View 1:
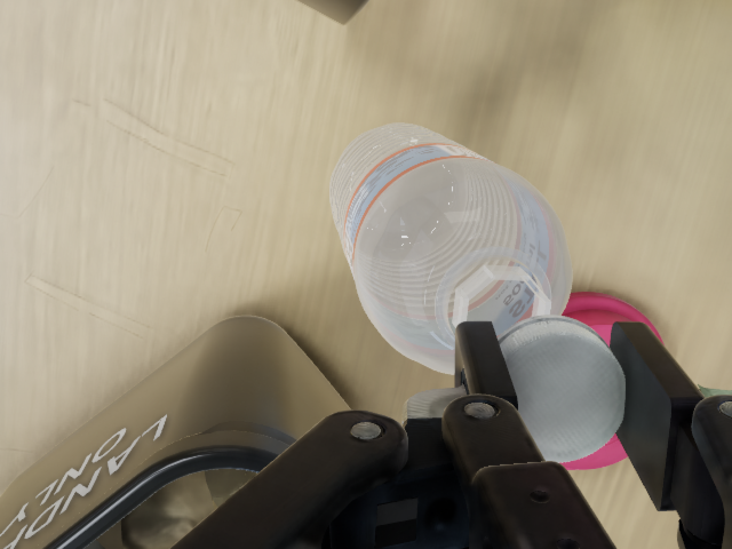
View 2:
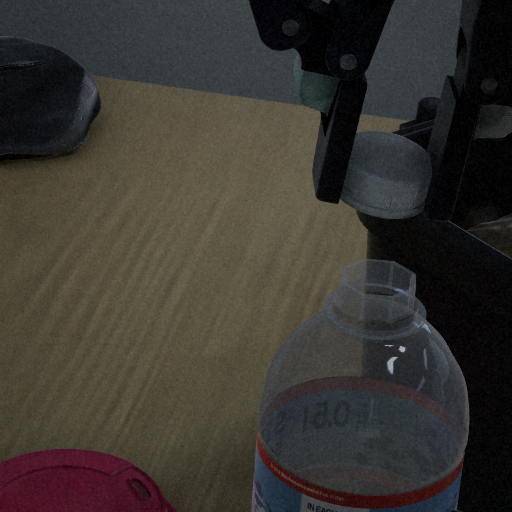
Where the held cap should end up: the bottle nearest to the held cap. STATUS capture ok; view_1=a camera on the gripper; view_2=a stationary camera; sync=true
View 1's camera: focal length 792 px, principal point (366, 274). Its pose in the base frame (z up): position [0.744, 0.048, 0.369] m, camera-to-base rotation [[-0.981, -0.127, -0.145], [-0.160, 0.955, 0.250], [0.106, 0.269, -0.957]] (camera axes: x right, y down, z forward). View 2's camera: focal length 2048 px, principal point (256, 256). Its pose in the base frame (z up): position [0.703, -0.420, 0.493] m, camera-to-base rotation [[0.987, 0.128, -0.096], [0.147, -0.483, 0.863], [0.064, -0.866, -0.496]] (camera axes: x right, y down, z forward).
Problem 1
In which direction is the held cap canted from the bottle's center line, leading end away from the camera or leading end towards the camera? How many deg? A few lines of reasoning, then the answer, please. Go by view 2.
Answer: Leading end at (378, 190)
10 mm back along its center line: (386, 162)
If it were straight, that would be at (381, 160)
The difference has a component of 1.0 px towards the camera
At about 1.57 px/mm, that's 1.0 / 1.57 = 0.6 mm
Its tail end leans asin(0.6 / 10) = 3° that way, so its leading end points away from the camera
Final answer: away, 3°
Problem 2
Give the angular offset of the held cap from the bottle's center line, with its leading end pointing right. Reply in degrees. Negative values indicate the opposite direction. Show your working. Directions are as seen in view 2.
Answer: Leading end at (378, 190)
10 mm back along its center line: (386, 162)
If it were straight, that would be at (381, 160)
The difference has a component of 5.1 px right
At about 3.49 px/mm, that's 5.1 / 3.49 = 1.5 mm
Its tail end leans asin(1.5 / 10) = 9° that way, so its leading end points left
Final answer: -9
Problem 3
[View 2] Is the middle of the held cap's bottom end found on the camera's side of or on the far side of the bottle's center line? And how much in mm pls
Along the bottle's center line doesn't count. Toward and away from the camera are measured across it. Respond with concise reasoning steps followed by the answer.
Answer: View 2: leading end at (378, 190), bottle at (378, 278)
View 1: leading end at (547, 380), bottle at (505, 318)
Let g be the gap along the axis, d the offset away from view 2's camera, and s the offset to the right in view 2
s ≈ -2.6 mm
In view 2 it looks 25.1 mm out along the axis: 0.87 g + 0.5 d = 25.1
In view 1 it looks -1.8 mm across the axis (right is positive): -0.73 d - 0.68 s = -1.8
Solving: g = 26.0 mm, d = 4.9 mm
Final answer: far side, 4.9 mm
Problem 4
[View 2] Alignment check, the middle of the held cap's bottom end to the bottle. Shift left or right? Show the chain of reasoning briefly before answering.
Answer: Leading end at (378, 190), bottle at (378, 278)
Gap along the axis ≈ 26.2 mm
Pushed straight on, it lands at (370, 269)
Its miss has a component of 9.0 px left
Scale that way ≈ 3.4 px/mm
Offset = 9.0 / 3.4 = 2.6 mm
Final answer: right
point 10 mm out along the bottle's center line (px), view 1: (517, 332)
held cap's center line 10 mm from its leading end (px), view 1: (557, 395)
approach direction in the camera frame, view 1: [-0.11, -0.27, 0.96]
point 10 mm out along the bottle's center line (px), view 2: (381, 248)
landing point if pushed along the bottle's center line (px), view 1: (512, 337)
